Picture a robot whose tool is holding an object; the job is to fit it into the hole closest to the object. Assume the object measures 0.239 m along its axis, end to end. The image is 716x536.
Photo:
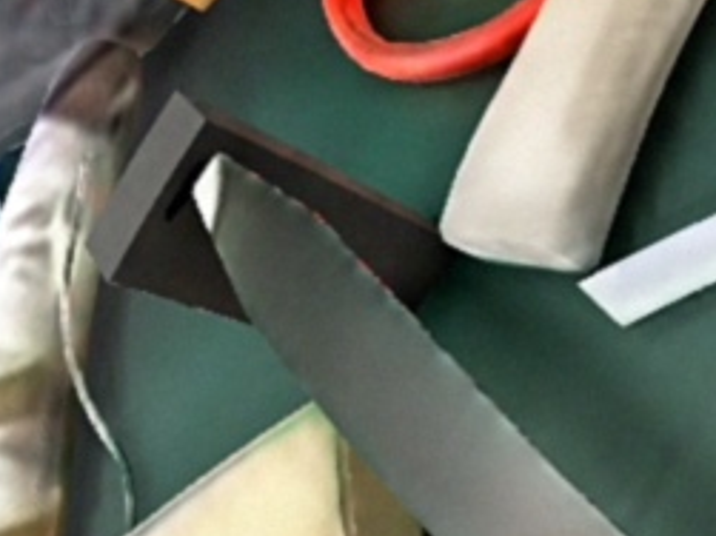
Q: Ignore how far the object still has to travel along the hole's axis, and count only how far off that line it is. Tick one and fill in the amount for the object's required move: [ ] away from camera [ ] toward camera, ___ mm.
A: Away from camera, 1.4 mm

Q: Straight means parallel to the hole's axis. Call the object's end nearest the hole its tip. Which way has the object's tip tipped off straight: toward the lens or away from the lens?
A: Toward the lens, by 3.3°.

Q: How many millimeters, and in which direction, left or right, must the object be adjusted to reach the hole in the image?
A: 4.8 mm, left

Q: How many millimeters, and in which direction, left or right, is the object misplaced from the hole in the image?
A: 4.8 mm, right
